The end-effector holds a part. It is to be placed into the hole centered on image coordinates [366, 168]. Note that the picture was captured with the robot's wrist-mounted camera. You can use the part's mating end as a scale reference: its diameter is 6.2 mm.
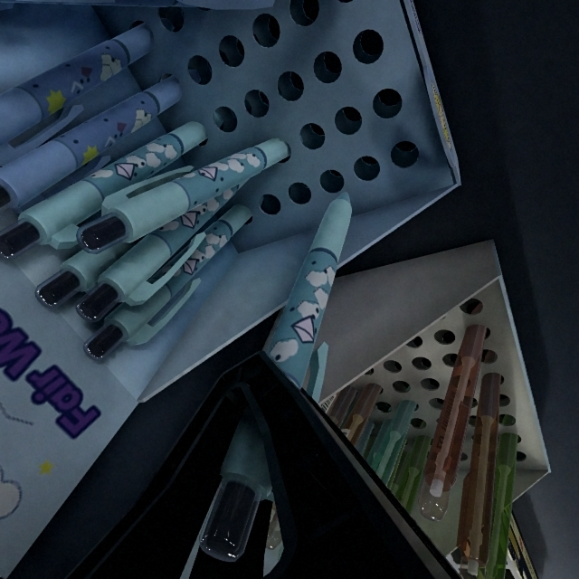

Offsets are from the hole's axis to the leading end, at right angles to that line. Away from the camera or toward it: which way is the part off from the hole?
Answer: away

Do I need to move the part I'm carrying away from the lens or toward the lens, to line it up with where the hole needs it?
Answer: I need to move it toward the lens.

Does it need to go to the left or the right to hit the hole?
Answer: right
